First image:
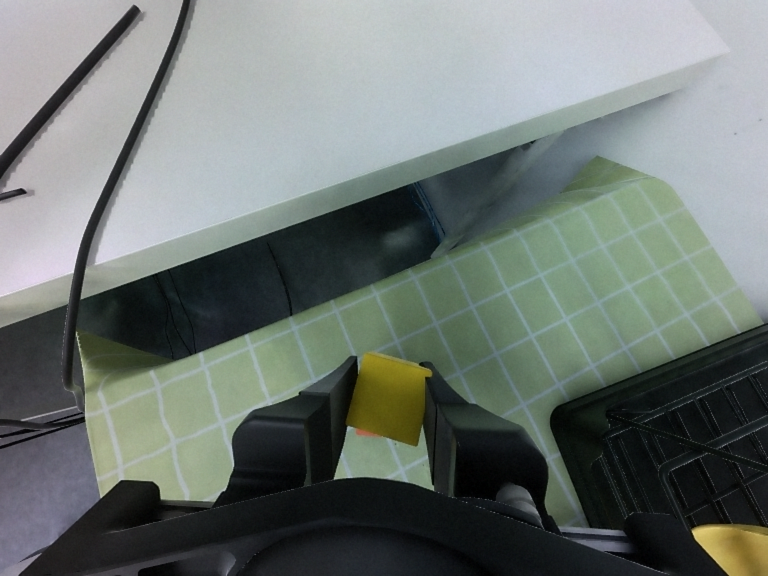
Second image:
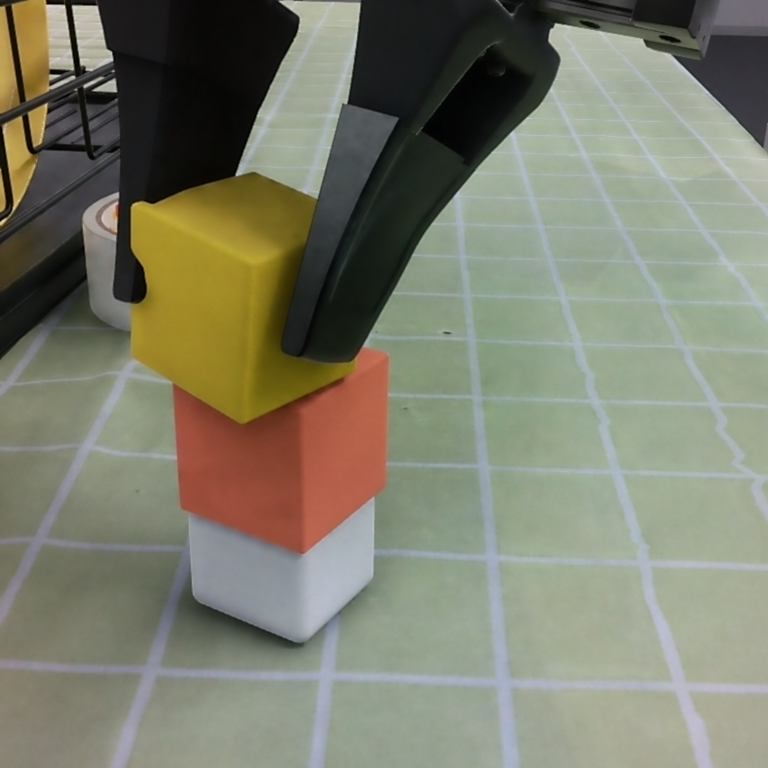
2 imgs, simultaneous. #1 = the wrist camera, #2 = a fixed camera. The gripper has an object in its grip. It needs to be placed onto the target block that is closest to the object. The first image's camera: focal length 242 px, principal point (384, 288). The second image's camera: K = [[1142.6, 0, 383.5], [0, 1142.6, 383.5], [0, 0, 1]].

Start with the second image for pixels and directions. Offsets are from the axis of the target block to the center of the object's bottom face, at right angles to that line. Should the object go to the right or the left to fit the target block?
It should go to the right.

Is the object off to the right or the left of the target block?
It's off to the left.

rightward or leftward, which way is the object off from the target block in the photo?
leftward

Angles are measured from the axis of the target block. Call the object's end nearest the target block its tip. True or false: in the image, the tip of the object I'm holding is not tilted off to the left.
False

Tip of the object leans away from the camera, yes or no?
Yes

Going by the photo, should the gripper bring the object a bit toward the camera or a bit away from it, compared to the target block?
A bit away from the camera, 9.2 mm.

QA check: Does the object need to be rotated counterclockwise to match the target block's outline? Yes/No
Yes

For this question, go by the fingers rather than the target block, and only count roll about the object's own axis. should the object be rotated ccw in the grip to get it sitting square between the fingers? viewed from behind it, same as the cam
yes

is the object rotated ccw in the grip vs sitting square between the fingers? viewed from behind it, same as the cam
no

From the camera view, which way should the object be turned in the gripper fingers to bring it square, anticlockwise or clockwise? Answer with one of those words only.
anticlockwise
